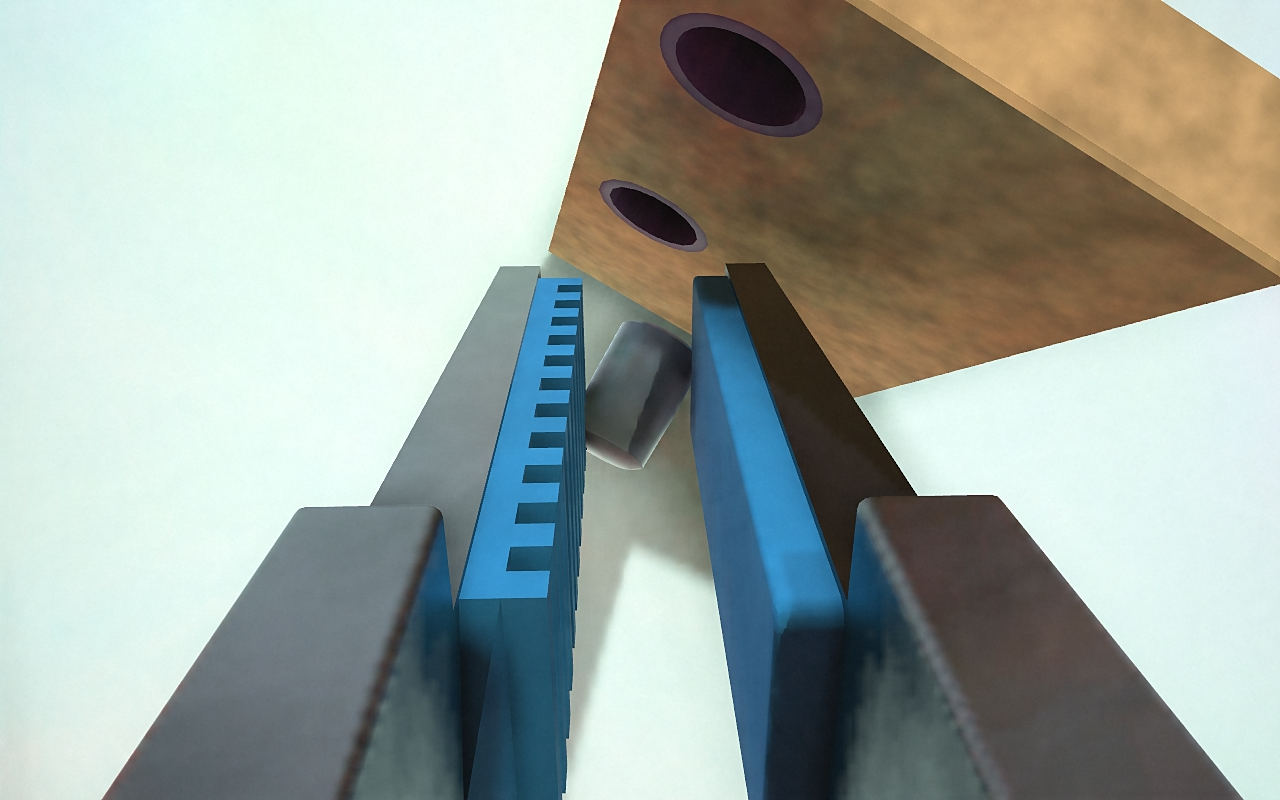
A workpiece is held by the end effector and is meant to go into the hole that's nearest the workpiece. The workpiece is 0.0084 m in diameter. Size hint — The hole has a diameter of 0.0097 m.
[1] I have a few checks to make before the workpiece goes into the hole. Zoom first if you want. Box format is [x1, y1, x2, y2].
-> [480, 10, 910, 440]
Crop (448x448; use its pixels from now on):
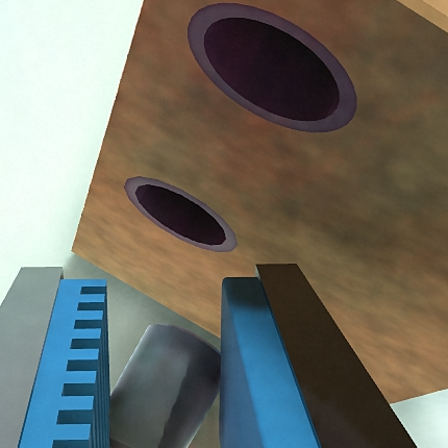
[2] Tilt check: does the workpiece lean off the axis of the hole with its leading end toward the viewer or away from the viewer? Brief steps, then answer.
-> If it were straight, the workpiece would be seen about 76° from end-on
It's seen about 72° from end-on
Its back end leans 76 - 72 = 4° toward the viewer, so its leading end points away from the viewer
So: away
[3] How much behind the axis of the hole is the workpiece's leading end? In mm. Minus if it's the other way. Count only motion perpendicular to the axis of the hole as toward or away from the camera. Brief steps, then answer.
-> Leading end at (190, 344), hole at (180, 215)
Gap along the axis ≈ 11.2 mm
Pushed straight in, it lands at (247, 242)
Its miss has a component of 10.2 px toward the viewer
Scale that way ≈ 3.71 px/mm
Offset = 10.2 / 3.71 = 2.7 mm
So: -2.7
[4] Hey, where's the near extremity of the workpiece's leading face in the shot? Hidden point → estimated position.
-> (199, 332)
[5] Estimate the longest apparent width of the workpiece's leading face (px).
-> 93 px
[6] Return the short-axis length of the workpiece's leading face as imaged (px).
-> 28 px
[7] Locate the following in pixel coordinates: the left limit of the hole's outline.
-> (135, 190)
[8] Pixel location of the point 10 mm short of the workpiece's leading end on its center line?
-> (139, 439)
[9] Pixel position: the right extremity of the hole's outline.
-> (225, 241)
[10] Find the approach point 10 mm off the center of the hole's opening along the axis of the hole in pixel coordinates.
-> (130, 304)
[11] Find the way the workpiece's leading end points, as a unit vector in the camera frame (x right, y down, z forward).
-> [0.46, -0.85, 0.24]
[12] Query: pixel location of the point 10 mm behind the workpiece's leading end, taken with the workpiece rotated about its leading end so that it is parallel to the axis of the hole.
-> (138, 439)
